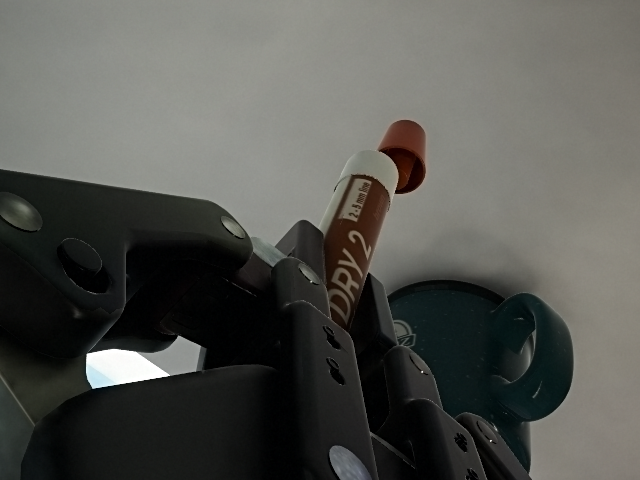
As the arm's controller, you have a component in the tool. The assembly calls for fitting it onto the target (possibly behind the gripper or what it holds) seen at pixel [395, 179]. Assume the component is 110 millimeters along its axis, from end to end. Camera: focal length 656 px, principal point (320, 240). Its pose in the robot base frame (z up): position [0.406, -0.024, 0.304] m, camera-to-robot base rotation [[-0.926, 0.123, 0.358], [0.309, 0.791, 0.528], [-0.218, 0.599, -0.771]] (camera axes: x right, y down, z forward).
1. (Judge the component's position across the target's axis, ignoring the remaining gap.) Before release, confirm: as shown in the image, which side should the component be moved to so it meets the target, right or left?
Right
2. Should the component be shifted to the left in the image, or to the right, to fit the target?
It should be shifted to the right.
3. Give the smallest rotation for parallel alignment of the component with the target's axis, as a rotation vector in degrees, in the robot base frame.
[-3, 0, 0]
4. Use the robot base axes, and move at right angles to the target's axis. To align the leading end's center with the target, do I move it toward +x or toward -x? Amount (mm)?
-x, 6 mm
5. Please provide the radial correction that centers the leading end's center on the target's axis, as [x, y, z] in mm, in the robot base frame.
[-5.7, 6.0, 0.0]
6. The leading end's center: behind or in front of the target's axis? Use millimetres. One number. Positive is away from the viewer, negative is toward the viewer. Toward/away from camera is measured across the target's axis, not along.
-3
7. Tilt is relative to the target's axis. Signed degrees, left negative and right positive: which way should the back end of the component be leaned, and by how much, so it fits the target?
+2°
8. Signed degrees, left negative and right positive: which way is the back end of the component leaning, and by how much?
-2°
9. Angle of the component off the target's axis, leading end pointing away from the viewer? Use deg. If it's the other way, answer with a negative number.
2
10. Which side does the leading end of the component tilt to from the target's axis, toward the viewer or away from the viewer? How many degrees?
away, 2 deg
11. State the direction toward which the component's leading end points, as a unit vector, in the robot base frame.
[-0.01, 0.05, -1.00]
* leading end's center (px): (371, 173)
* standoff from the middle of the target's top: 4 mm
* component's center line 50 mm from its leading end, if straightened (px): (342, 271)
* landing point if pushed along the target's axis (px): (373, 166)
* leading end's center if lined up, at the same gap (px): (393, 185)
